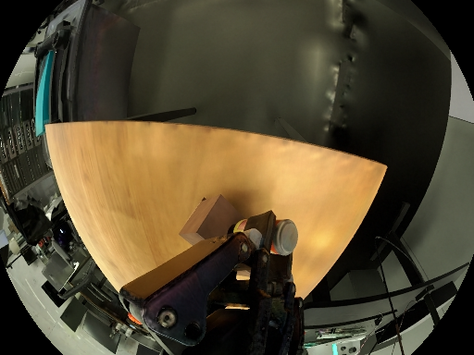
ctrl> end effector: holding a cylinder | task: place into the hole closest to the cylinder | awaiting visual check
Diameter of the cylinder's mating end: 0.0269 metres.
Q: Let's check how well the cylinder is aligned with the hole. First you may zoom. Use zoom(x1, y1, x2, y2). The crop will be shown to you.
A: zoom(210, 200, 310, 300)
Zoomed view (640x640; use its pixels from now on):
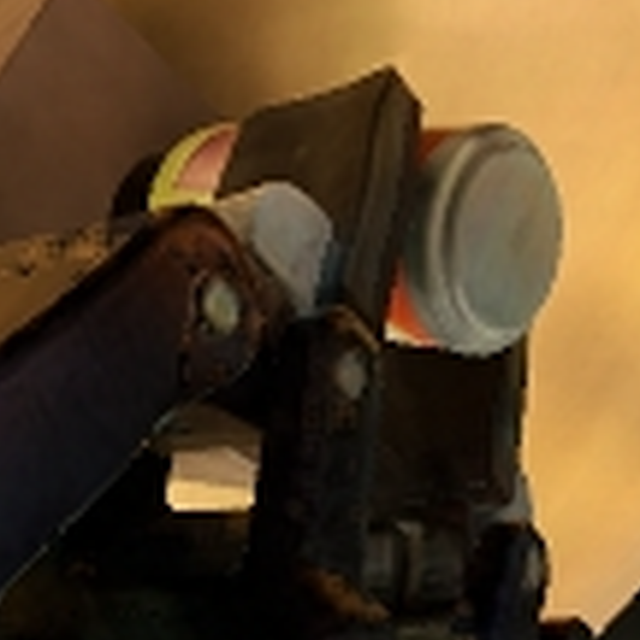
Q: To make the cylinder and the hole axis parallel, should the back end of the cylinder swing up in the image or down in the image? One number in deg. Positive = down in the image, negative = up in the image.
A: -8.2
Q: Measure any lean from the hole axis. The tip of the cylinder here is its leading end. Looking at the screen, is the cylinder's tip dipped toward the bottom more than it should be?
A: No
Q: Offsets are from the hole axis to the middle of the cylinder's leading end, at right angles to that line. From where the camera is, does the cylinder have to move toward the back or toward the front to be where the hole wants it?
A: front
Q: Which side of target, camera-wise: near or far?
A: Far.
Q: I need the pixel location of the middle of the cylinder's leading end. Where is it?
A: (217, 216)
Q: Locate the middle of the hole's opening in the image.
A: (184, 243)
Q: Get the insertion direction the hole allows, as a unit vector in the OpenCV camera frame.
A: [-0.67, 0.30, 0.68]
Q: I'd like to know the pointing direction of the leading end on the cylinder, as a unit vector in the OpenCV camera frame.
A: [-0.62, 0.17, 0.76]
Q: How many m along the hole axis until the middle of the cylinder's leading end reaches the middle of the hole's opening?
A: 0.0028 m
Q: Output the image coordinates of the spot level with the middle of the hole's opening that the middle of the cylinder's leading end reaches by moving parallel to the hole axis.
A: (204, 217)
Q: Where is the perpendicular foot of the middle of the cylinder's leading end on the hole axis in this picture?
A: (198, 242)
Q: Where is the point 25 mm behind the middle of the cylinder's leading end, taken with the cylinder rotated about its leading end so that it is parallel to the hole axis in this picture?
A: (352, 200)
